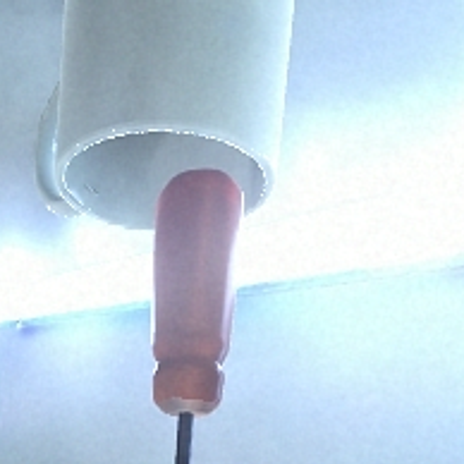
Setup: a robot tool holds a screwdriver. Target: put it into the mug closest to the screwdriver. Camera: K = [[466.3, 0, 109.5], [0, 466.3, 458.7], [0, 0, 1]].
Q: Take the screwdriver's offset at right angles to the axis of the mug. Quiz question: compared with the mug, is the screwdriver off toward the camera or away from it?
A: Toward it

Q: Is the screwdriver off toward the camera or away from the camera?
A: toward the camera

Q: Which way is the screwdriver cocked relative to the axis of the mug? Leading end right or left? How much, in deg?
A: left, 0.9 deg

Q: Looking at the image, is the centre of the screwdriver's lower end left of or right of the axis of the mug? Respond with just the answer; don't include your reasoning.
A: right

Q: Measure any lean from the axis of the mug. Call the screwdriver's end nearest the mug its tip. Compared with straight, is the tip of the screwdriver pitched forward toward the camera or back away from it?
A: The tip is pitched back away from the camera.
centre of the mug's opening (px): x=162, y=192
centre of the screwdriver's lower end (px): x=200, y=193
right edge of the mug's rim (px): x=263, y=194
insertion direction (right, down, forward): [0.07, -0.99, -0.10]
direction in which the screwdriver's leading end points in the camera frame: [0.07, -0.99, 0.09]
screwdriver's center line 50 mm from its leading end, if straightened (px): x=188, y=325
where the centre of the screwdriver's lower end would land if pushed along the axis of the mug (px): x=201, y=172
